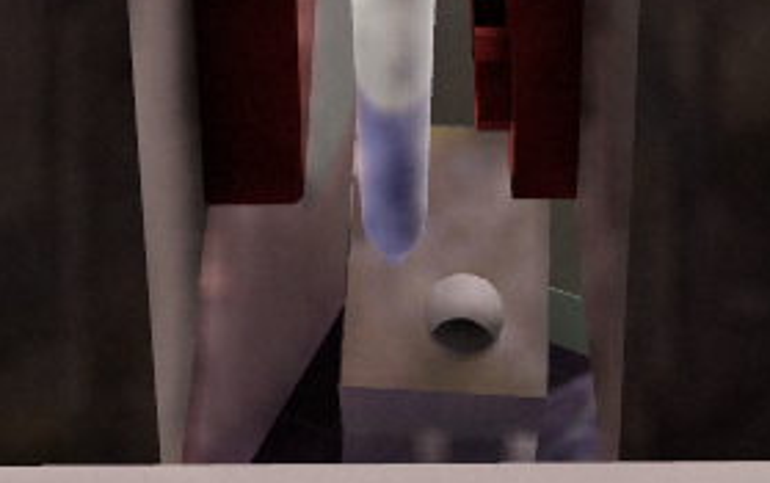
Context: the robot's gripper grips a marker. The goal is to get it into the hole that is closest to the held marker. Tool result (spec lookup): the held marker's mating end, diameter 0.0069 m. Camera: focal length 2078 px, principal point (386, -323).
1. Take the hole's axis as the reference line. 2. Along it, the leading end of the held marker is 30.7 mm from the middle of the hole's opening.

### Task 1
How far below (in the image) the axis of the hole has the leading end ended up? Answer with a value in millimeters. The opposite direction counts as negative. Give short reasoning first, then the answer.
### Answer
Leading end at (394, 260), hole at (464, 314)
Gap along the axis ≈ 30.7 mm
Pushed straight in, it lands at (396, 328)
Its miss has a component of 14.0 px down in the image
Scale that way ≈ 7.98 px/mm
Offset = 14.0 / 7.98 = 1.8 mm
=> 1.8
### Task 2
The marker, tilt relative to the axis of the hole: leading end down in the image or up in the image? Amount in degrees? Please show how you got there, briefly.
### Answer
Leading end at (394, 260)
50 mm back along its center line: (393, 102)
If it were straight, that would be at (389, 110)
The difference has a component of 7.9 px up in the image
At about 10.22 px/mm, that's 7.9 / 10.22 = 0.8 mm
Its back end leans asin(0.8 / 50) = 1° that way, so its leading end points down in the image
=> 1° down
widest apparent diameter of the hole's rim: 83 px
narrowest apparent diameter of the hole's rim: 80 px
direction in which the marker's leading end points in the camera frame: [0.00, 0.54, 0.84]
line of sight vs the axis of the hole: 14°
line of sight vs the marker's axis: 17°
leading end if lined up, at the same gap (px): (469, 245)
